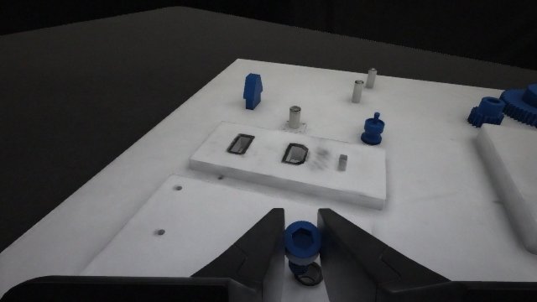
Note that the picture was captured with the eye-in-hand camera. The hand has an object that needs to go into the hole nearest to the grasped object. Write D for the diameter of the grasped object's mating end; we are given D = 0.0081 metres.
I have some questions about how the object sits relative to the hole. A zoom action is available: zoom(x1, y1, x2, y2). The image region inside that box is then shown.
zoom(250, 192, 360, 302)
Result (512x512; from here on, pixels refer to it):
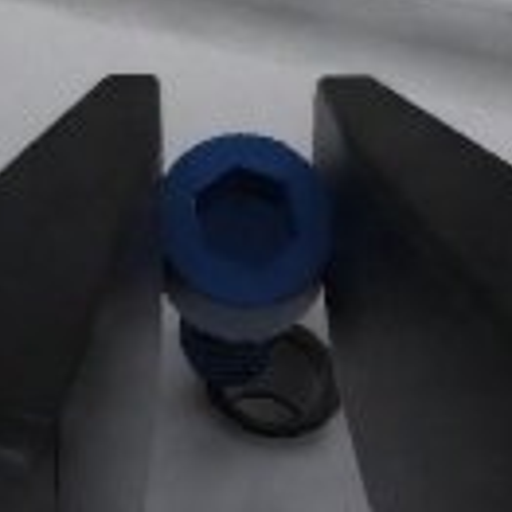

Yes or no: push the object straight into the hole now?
No. Tilt the object's tail end 19° away from the camera, pivoting on its bottom. Move the object 4.1 mm right. Then guide it straight in.

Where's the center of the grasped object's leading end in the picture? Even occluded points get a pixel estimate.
(226,337)

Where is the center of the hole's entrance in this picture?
(270,376)

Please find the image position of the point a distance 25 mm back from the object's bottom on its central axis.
(242,231)

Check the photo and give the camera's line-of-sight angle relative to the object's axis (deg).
17°

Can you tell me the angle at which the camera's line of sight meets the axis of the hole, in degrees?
35°

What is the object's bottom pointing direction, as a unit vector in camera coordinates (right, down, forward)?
[0.03, 0.60, 0.80]

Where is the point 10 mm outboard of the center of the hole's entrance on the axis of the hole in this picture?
(281,303)

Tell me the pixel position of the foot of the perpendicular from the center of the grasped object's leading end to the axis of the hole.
(275,345)

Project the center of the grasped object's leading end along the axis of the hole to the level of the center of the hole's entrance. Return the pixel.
(222,368)

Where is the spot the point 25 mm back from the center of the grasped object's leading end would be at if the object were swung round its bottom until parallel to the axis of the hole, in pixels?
(251,134)

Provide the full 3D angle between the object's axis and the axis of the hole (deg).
19°
